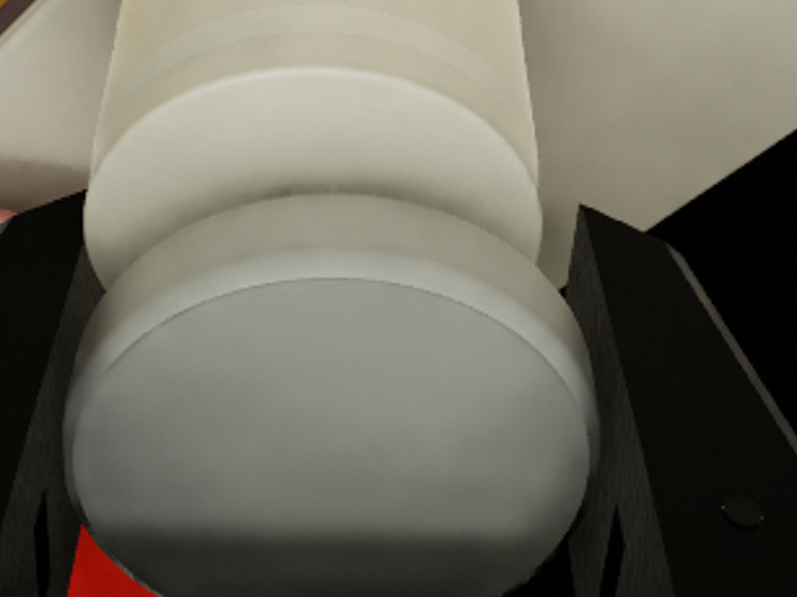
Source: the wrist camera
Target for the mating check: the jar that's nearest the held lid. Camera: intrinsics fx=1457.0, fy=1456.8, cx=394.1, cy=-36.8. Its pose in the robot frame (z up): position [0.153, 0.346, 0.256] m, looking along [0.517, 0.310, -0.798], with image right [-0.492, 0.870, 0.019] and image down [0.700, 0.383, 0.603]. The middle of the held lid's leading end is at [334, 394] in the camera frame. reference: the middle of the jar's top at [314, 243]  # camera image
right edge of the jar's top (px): [543, 247]
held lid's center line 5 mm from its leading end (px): [333, 438]
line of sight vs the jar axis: 48°
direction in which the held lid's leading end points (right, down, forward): [-0.02, -0.49, 0.87]
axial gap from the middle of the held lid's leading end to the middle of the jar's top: 6 mm
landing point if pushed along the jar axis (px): [335, 338]
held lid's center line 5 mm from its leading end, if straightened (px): [333, 443]

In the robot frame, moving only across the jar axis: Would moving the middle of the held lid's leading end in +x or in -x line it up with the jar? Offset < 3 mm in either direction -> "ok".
-x

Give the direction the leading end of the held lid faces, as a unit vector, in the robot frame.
[0.12, 0.06, -0.99]

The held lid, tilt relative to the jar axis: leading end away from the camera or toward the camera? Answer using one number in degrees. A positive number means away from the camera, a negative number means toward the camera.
+8

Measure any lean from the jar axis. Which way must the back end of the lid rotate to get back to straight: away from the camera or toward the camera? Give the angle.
Away from the camera, 8°

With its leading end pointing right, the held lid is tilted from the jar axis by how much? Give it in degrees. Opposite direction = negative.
0

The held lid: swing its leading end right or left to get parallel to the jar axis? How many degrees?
0°

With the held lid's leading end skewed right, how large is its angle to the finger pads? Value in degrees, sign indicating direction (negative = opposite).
0

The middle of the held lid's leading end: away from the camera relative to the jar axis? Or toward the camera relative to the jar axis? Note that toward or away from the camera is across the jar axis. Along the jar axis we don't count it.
away

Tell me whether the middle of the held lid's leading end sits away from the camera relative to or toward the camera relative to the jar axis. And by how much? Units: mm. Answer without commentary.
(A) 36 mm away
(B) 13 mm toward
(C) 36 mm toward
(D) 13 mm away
D

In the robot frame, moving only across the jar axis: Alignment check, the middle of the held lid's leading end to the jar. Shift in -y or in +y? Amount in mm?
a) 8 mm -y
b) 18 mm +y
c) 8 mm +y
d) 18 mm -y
a
